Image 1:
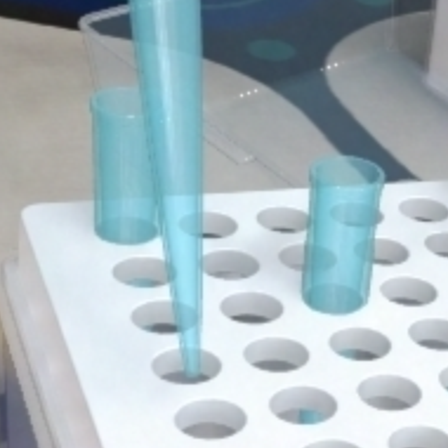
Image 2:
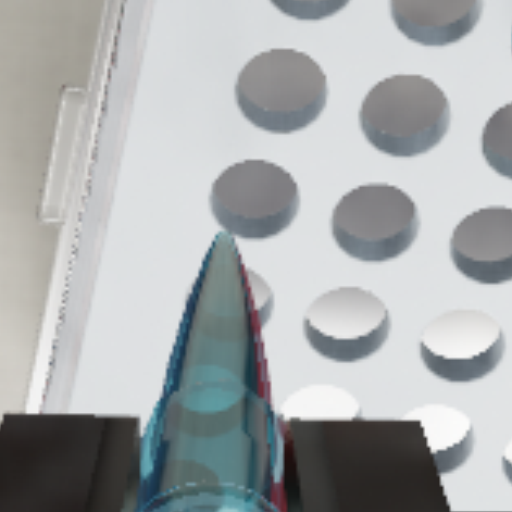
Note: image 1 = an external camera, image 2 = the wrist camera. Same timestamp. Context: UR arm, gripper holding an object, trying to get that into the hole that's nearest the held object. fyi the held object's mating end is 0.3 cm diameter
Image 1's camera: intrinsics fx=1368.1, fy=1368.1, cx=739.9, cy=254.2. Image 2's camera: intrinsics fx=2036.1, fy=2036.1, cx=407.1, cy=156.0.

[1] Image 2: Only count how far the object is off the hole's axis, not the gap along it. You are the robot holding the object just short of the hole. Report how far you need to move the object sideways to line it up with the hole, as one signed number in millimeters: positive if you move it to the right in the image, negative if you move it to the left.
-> +2.5 mm
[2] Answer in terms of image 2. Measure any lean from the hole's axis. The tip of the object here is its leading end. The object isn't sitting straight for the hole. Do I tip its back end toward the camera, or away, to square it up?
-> Away
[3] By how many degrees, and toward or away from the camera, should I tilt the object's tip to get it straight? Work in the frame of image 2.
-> 16 degrees, toward the camera.
